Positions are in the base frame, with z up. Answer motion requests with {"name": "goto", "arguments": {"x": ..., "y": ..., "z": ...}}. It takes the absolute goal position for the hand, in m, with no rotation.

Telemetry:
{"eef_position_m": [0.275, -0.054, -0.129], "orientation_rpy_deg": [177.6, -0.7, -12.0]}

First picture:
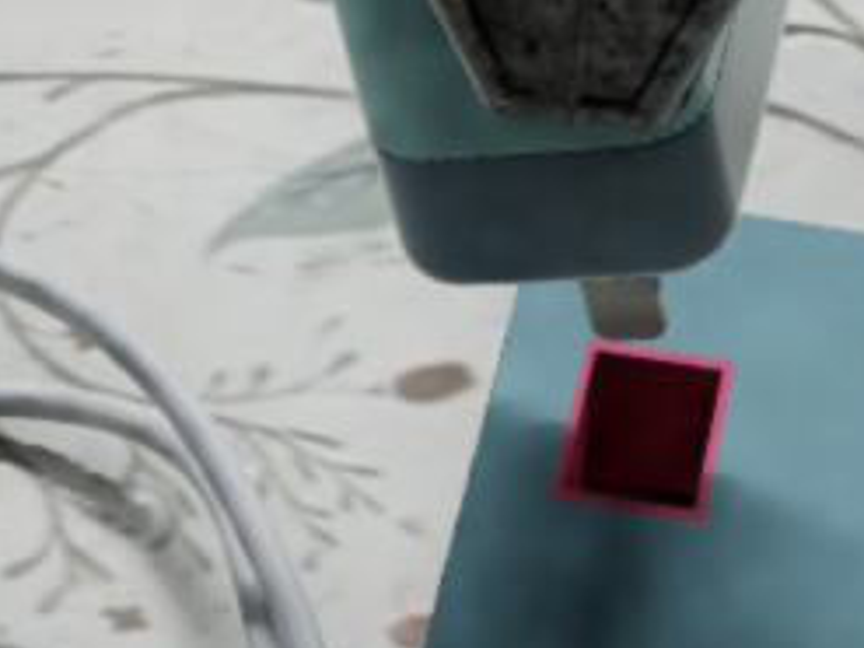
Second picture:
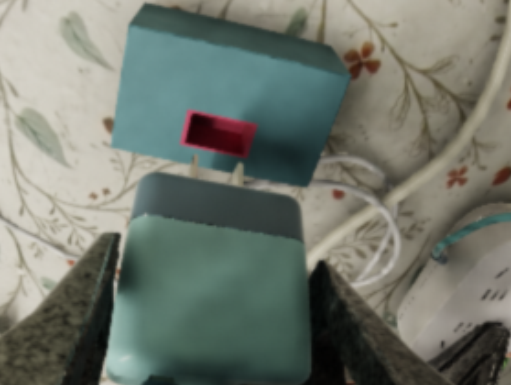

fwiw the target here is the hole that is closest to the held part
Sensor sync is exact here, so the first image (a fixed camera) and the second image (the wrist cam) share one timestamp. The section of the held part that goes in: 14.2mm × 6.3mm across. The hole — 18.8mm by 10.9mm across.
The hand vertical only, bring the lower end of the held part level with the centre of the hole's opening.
{"name": "goto", "arguments": {"x": 0.275, "y": -0.054, "z": -0.143}}
